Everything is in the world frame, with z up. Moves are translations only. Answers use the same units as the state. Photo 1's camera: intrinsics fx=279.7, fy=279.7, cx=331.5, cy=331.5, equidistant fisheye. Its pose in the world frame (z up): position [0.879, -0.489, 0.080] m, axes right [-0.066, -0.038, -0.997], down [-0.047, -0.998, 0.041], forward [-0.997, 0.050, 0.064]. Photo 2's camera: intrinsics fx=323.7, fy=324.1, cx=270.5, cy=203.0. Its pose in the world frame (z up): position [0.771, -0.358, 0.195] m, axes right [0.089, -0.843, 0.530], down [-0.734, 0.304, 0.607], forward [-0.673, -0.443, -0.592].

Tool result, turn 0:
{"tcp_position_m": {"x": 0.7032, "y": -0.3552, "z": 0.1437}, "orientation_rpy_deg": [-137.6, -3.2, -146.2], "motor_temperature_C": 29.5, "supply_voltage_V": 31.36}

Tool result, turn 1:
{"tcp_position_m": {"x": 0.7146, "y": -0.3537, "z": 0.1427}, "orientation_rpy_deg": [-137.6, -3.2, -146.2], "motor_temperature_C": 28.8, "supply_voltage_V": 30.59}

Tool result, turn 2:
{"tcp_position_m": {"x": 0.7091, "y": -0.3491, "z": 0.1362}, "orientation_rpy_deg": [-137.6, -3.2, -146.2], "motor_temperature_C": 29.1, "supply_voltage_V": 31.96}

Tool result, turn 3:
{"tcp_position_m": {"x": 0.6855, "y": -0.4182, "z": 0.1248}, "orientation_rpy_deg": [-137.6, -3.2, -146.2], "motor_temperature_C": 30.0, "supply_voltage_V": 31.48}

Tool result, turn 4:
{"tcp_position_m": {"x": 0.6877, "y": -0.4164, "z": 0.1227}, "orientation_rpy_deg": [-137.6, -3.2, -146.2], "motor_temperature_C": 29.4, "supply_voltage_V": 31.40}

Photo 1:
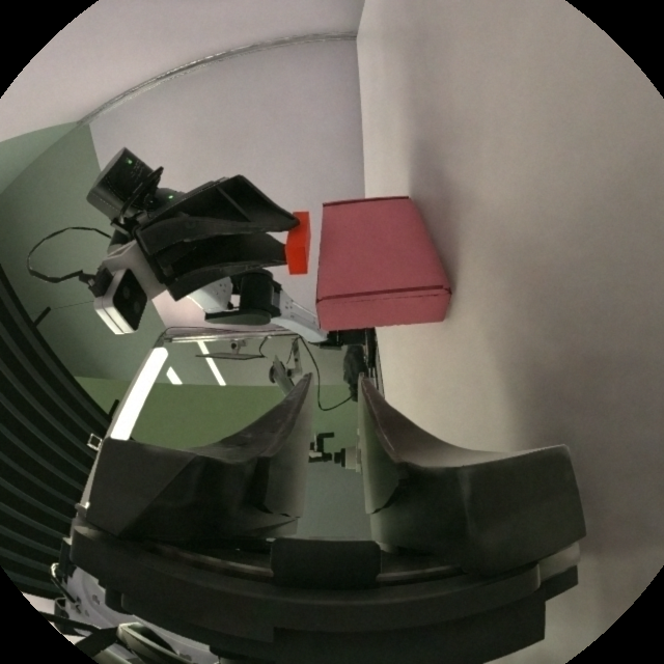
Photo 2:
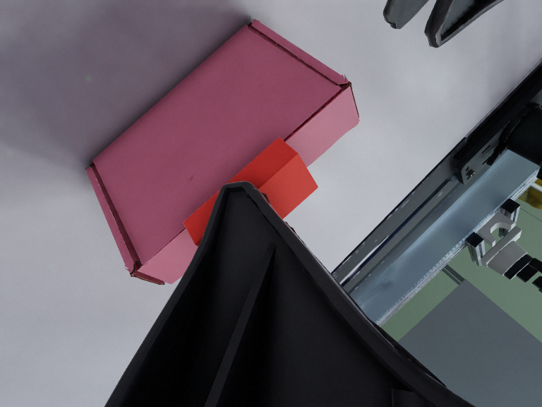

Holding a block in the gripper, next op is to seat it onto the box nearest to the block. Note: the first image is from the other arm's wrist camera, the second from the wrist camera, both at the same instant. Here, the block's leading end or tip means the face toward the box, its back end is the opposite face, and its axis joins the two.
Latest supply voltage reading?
31.40 V

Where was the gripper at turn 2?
{"x": 0.7091, "y": -0.3491, "z": 0.1362}

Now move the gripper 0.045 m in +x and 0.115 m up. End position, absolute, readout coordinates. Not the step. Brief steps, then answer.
Now at {"x": 0.6877, "y": -0.4164, "z": 0.1227}
Move by {"x": 0.0450, "y": 0.0000, "z": 0.1150}
x: 0.6877 + 0.0450 = 0.7327
y: -0.4164 + 0.0000 = -0.4164
z: 0.1227 + 0.1150 = 0.2377
=> {"x": 0.7327, "y": -0.4164, "z": 0.2377}
